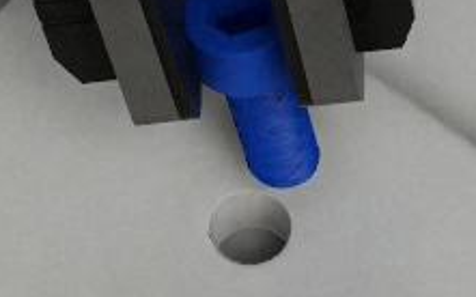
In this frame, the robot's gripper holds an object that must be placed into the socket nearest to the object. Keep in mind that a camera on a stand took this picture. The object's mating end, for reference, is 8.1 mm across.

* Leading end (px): [284, 159]
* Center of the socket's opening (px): [249, 226]
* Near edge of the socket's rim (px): [252, 263]
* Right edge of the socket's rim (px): [290, 223]
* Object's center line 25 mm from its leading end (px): [243, 24]
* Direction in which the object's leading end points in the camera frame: [0.16, 0.56, 0.81]
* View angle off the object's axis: 36.9 degrees
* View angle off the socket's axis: 26.1 degrees
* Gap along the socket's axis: 2.5 mm
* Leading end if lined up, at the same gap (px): [249, 216]
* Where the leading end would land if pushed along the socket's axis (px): [284, 169]
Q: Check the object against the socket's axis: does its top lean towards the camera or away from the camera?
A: Away
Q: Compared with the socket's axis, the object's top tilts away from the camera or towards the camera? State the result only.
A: Away
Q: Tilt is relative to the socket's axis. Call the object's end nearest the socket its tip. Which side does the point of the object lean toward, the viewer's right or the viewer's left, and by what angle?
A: The viewer's right, 7.7°
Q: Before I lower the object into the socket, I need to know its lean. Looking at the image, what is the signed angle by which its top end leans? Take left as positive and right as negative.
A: 7.7°
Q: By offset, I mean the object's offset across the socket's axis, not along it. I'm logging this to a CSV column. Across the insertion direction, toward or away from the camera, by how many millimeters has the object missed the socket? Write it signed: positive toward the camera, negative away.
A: -6.7
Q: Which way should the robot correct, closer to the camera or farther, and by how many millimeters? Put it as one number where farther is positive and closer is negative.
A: -6.7 mm
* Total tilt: 12.1 degrees
